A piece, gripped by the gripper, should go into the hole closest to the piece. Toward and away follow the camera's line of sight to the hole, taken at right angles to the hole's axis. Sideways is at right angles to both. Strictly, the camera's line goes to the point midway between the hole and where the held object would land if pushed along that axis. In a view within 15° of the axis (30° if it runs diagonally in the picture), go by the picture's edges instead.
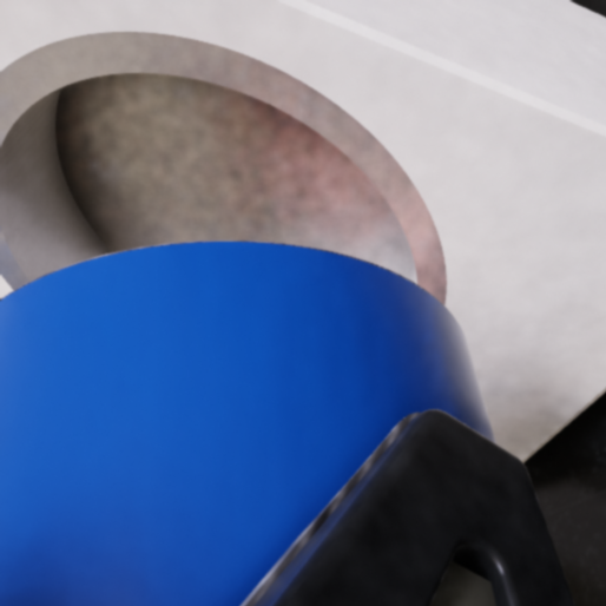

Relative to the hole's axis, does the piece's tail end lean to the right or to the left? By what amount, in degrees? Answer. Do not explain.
Right, 18 deg
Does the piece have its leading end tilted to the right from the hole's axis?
No
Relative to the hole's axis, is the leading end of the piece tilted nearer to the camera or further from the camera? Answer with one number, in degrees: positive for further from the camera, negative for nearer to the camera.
-1
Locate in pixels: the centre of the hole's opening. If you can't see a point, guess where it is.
(213, 281)
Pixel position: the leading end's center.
(237, 405)
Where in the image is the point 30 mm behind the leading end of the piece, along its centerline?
(246, 578)
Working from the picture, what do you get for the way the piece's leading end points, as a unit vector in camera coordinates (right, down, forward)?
[-0.16, -0.86, 0.49]
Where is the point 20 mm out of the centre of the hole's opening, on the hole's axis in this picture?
(183, 355)
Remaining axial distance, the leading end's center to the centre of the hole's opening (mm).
29.2 mm
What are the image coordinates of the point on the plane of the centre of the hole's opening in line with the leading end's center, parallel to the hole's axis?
(273, 291)
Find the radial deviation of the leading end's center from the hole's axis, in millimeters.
12.5 mm
